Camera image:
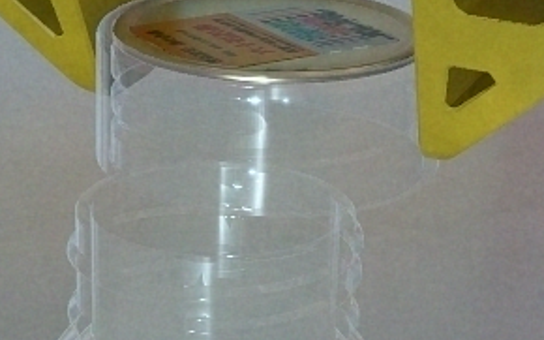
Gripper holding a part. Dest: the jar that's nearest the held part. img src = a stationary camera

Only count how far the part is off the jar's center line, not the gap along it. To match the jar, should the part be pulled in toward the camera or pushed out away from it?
Pushed out
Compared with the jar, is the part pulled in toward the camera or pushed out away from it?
Pulled in
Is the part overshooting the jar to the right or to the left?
right
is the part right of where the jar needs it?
yes
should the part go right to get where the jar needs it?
no
